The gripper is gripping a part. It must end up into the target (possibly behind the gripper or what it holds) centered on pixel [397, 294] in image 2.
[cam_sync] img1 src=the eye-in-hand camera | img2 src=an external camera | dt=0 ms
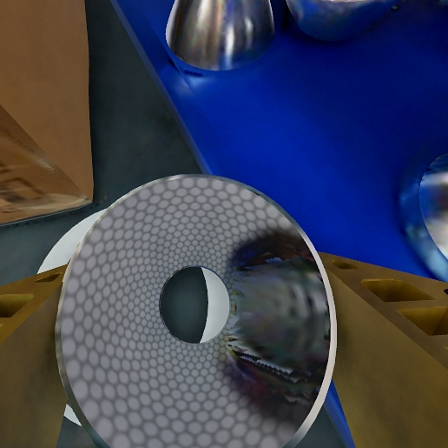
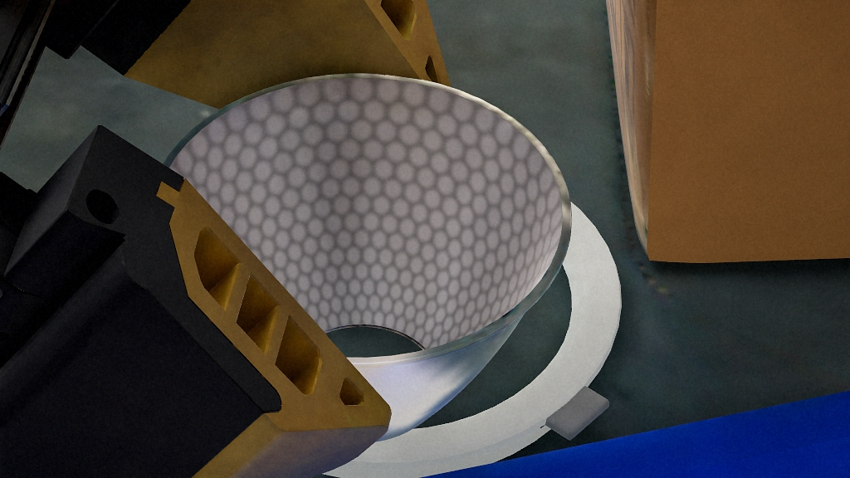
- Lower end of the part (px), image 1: (194, 302)
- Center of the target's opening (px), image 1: (128, 300)
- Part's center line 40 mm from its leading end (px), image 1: (195, 296)
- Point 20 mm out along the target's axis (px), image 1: (117, 301)
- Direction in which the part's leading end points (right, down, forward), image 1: [0.01, 0.47, 0.88]
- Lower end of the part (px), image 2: (360, 381)
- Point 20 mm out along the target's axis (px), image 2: (392, 221)
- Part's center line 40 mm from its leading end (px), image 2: (359, 230)
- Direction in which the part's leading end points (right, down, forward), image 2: [-0.01, 0.72, 0.69]
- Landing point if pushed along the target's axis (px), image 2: (362, 398)
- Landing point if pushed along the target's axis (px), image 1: (194, 302)
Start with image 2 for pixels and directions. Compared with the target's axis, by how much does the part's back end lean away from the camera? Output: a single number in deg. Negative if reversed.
-1
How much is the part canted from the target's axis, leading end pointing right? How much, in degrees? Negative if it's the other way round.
-3
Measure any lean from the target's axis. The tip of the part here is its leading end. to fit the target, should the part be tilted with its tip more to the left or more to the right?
right
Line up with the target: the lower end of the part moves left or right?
Right
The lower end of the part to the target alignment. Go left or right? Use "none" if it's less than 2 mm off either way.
Right
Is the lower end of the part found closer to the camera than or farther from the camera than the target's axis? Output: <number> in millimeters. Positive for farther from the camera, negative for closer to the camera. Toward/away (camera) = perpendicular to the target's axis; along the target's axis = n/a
-27.8
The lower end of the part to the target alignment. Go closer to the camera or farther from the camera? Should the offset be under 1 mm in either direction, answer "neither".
Farther
